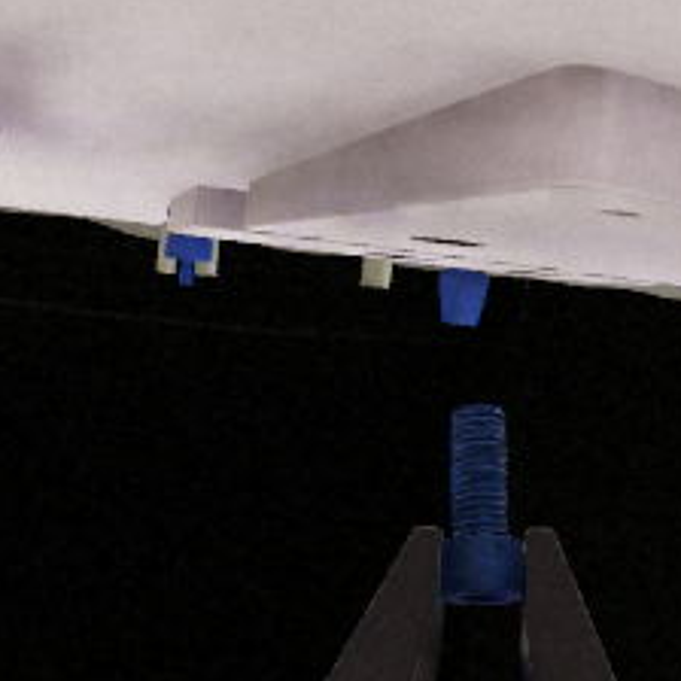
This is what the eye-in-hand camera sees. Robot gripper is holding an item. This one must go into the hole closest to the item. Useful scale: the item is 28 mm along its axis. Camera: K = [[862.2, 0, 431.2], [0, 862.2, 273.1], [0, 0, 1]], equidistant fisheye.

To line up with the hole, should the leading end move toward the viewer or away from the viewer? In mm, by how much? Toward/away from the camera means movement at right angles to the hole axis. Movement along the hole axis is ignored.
Hard to tell from this view: somewhere between 15 mm toward and 14 mm away. A closer look or another angle would help.
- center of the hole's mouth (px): (448, 242)
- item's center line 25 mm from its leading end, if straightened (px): (459, 570)

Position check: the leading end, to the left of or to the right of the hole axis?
right

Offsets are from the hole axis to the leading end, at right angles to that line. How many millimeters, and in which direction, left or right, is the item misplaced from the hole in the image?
7 mm, right
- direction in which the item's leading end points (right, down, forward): [0.00, -0.86, 0.51]
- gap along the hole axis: 25 mm
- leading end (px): (478, 413)

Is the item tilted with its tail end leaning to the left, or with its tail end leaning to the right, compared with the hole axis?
right

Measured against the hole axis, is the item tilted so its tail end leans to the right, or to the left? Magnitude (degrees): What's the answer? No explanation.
right, 6.4°

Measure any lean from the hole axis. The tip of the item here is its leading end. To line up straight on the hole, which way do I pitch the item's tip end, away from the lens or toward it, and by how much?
Toward the lens, 29.4°

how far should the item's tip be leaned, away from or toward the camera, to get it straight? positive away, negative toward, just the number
-29.4°
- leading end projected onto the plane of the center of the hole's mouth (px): (496, 247)
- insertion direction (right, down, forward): [0.11, -0.99, 0.02]
